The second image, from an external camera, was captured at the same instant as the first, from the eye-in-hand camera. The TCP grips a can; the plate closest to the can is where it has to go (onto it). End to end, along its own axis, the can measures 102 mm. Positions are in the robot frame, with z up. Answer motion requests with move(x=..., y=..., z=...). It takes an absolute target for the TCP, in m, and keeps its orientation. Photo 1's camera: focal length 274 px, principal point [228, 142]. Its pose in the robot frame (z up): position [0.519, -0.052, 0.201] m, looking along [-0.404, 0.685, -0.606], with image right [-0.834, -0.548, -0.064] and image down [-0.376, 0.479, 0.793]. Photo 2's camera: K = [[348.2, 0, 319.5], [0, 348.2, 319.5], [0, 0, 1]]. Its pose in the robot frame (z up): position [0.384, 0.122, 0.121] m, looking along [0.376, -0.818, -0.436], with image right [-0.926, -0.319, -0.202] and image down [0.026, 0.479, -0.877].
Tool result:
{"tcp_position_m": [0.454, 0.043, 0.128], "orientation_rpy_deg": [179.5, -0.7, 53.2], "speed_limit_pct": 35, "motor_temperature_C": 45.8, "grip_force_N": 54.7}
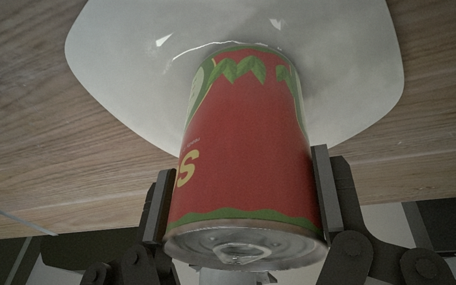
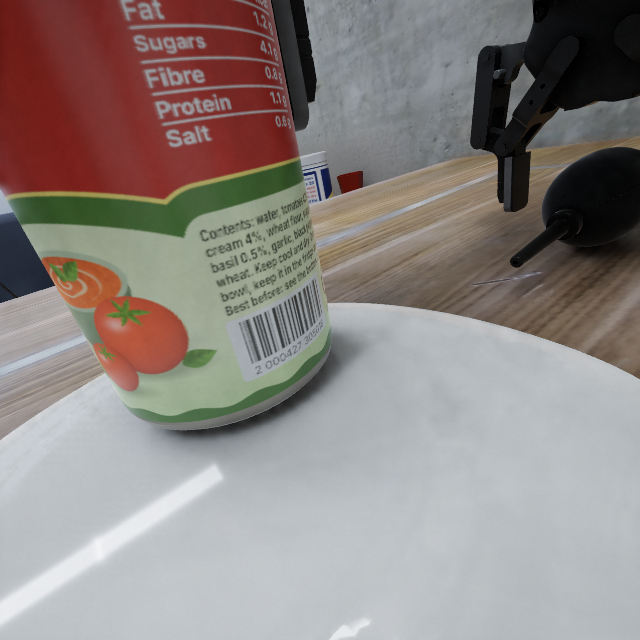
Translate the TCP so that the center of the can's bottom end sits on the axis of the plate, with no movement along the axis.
move(x=0.446, y=0.067, z=0.128)
